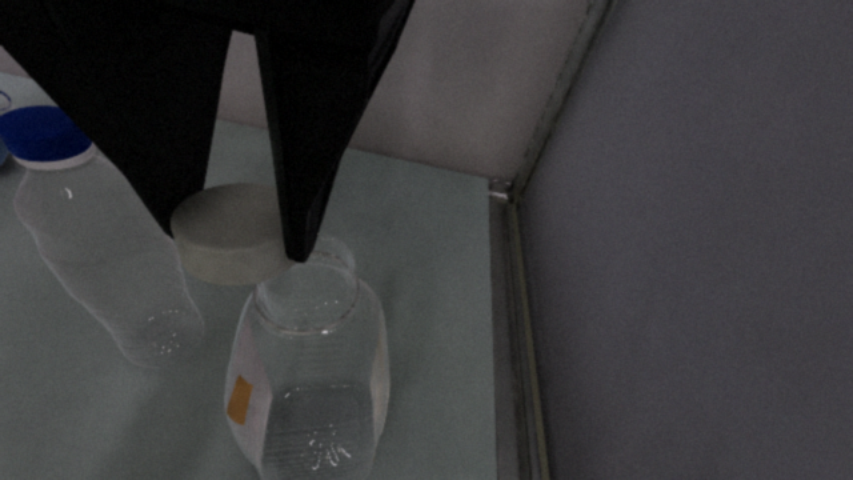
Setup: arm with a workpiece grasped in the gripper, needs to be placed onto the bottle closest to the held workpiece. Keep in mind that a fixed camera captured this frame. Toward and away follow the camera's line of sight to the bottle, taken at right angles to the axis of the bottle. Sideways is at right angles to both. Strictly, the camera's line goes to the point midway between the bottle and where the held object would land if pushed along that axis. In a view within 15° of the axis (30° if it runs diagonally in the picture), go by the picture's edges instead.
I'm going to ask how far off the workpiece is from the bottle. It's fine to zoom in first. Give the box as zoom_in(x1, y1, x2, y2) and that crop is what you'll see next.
zoom_in(0, 20, 430, 450)
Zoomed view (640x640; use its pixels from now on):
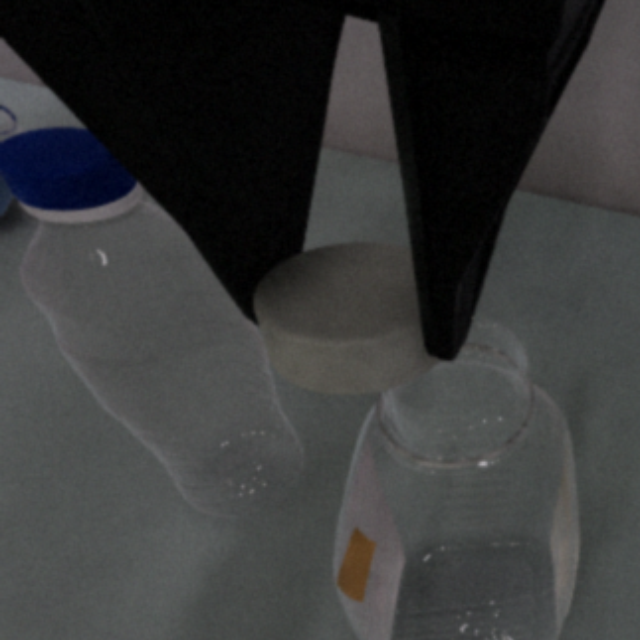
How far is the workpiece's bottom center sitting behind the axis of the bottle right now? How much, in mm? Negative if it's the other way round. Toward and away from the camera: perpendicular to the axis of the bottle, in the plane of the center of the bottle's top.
12
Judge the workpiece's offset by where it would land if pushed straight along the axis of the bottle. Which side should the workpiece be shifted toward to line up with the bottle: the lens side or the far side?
the lens side
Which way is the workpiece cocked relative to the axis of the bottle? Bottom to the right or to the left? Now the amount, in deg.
left, 3 degrees
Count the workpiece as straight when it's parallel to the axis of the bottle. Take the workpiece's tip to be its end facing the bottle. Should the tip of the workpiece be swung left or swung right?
It should be swung right.
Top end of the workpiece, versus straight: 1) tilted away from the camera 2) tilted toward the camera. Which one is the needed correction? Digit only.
2
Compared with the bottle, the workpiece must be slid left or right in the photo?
Right
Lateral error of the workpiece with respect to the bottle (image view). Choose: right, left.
Left
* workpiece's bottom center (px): (366, 334)
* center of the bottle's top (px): (455, 361)
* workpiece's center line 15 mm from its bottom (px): (358, 287)
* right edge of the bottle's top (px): (525, 349)
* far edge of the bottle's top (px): (443, 313)
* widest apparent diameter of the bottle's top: 149 px
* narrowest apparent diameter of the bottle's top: 106 px
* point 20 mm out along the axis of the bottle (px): (450, 306)
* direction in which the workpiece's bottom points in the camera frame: [-0.18, 0.77, 0.61]
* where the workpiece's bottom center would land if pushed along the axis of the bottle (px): (368, 342)
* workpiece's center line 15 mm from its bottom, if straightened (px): (355, 291)
